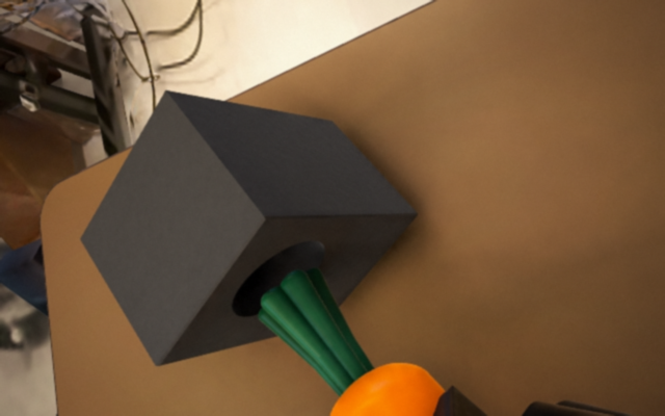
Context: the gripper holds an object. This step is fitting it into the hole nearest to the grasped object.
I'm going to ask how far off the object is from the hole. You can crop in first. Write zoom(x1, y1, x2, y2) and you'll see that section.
zoom(160, 166, 410, 416)
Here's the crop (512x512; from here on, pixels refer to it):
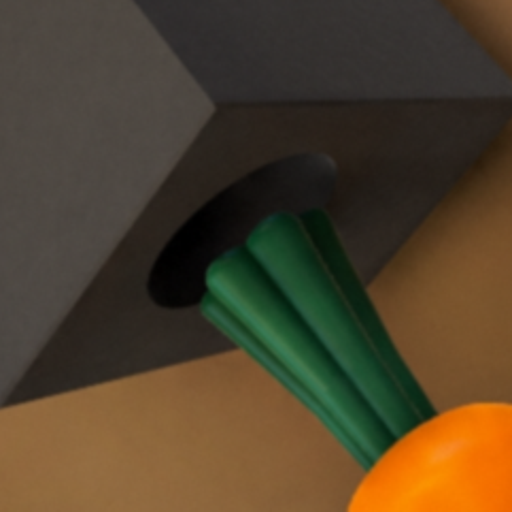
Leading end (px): (257, 251)
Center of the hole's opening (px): (245, 232)
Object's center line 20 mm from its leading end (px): (349, 372)
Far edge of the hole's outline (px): (269, 265)
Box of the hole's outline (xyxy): [147, 152, 337, 308]
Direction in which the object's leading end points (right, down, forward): [-0.60, -0.68, 0.43]
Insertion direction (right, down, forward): [-0.59, -0.69, 0.42]
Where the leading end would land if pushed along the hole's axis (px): (240, 229)
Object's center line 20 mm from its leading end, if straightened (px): (348, 373)

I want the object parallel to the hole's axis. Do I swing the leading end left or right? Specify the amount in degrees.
1° right

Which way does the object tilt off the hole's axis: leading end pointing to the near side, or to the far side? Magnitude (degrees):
1° to the far side

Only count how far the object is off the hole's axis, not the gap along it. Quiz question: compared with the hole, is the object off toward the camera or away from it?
Toward it

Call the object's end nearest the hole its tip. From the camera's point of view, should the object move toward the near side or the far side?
Toward the far side.
